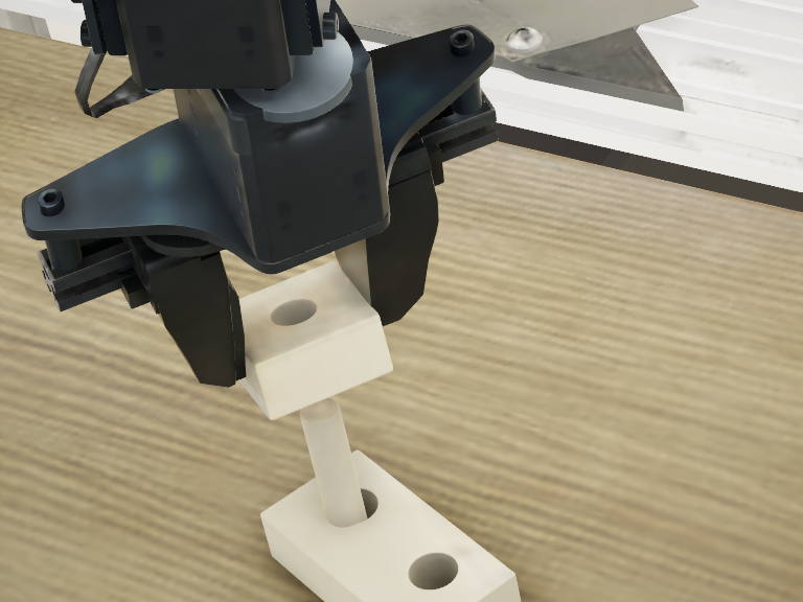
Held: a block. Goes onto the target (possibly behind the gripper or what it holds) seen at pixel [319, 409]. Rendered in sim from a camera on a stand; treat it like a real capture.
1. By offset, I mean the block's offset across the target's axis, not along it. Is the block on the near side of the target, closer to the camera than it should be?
Yes

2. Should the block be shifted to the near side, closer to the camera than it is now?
No

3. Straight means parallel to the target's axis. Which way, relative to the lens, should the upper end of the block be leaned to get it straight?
Toward the lens

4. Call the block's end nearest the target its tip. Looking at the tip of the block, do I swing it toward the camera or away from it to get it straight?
Away
